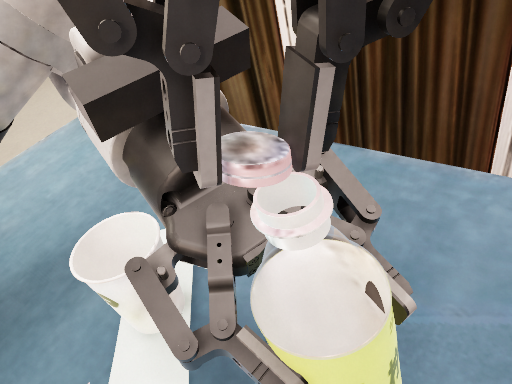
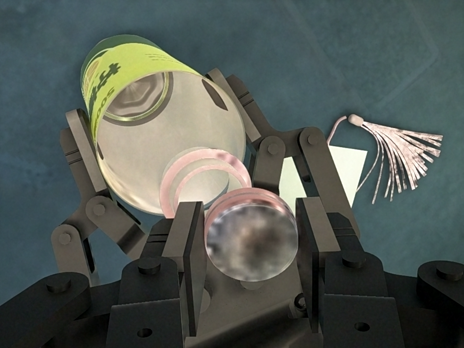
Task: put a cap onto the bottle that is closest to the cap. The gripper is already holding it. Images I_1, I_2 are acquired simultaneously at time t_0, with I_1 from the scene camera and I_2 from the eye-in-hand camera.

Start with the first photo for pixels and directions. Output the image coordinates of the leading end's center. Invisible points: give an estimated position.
[251, 167]
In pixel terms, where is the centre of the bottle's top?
[286, 192]
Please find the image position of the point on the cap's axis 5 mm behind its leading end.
[251, 154]
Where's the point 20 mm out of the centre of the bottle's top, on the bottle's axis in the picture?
[276, 147]
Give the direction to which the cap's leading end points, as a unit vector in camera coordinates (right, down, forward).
[-0.02, 0.85, 0.52]
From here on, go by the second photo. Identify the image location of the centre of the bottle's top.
[212, 201]
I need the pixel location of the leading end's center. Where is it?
[249, 229]
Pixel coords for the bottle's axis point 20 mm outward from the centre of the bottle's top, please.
[227, 227]
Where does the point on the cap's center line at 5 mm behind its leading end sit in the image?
[250, 237]
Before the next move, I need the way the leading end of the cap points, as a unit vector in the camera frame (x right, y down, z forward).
[0.02, -0.40, 0.92]
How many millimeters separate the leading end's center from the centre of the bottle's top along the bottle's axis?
12.1 mm
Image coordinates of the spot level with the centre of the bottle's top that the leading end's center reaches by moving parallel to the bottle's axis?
[239, 214]
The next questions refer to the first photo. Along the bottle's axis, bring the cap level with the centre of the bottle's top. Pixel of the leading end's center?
[258, 193]
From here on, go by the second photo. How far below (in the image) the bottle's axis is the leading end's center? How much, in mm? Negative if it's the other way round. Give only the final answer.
5.2
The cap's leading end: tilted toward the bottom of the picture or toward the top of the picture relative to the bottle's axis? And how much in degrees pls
Up, 4.9 degrees
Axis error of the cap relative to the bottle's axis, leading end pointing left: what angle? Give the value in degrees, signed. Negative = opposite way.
-15.2
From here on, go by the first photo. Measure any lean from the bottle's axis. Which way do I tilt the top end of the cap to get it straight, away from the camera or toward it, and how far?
Toward the camera, 7.5 degrees
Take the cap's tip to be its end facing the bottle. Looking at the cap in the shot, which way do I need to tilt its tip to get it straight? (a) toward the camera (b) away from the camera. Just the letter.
b
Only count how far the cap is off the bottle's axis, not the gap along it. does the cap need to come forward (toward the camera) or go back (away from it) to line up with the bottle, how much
forward, 3.6 mm
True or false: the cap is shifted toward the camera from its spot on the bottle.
False
